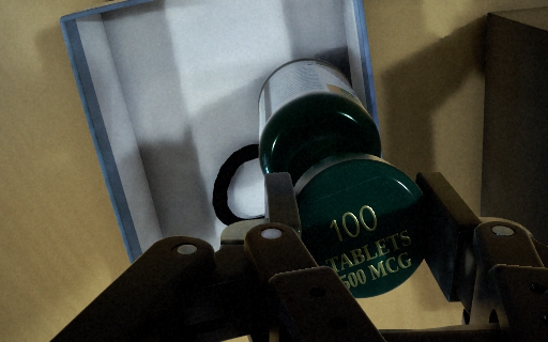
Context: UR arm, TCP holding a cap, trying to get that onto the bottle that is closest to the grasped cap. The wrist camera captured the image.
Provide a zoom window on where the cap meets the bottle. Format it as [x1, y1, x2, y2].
[240, 80, 490, 330]
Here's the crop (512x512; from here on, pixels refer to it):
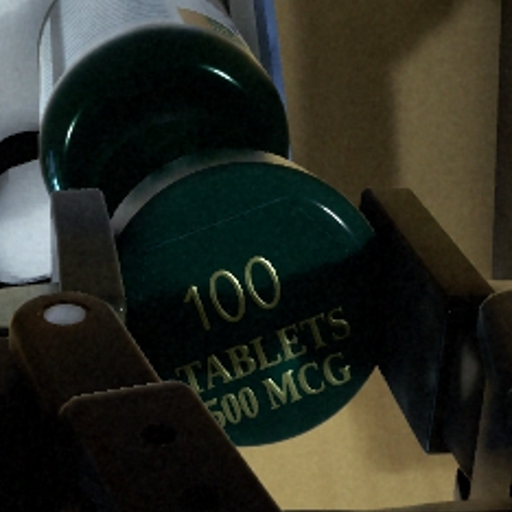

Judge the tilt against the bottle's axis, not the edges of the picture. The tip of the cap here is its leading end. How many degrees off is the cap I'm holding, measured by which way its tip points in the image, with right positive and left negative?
-4°

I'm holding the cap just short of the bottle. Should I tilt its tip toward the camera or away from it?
Toward the camera.

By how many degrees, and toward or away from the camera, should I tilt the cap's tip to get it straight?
12 degrees, toward the camera.

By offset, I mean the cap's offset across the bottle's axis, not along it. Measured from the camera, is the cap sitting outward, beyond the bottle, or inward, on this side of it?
Inward

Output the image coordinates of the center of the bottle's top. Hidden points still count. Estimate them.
(179, 201)

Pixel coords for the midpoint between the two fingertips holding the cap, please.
(225, 247)

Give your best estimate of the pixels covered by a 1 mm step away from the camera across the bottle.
5.1

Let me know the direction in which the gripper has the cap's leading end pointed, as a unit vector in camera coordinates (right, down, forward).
[-0.03, -0.17, 0.99]

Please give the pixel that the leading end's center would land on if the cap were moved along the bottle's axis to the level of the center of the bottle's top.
(194, 181)

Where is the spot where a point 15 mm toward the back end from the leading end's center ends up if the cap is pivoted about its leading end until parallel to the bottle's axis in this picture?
(243, 327)
